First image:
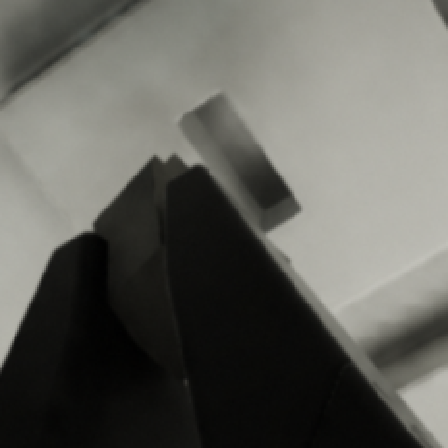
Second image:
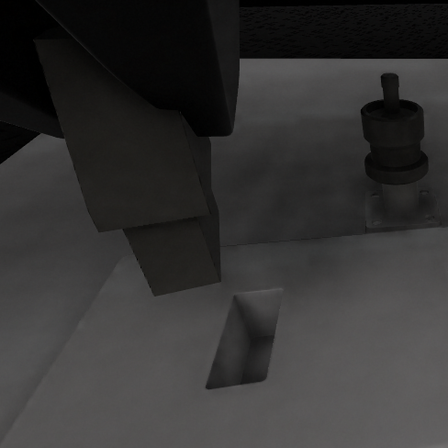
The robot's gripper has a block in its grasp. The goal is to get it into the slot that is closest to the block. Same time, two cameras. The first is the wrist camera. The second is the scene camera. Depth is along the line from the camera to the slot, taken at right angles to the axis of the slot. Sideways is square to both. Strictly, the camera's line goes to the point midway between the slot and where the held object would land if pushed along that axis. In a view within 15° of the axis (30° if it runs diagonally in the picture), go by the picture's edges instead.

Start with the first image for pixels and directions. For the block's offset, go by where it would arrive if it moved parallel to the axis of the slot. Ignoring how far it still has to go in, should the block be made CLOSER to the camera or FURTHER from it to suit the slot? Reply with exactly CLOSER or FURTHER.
CLOSER
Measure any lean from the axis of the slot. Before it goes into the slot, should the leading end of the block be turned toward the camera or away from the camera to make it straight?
toward
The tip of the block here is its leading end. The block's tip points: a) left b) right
b
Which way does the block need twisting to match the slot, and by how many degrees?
Clockwise, 13°
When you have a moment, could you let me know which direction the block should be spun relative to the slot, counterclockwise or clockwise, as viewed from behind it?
Clockwise
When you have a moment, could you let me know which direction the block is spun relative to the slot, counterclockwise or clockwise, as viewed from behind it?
Counterclockwise
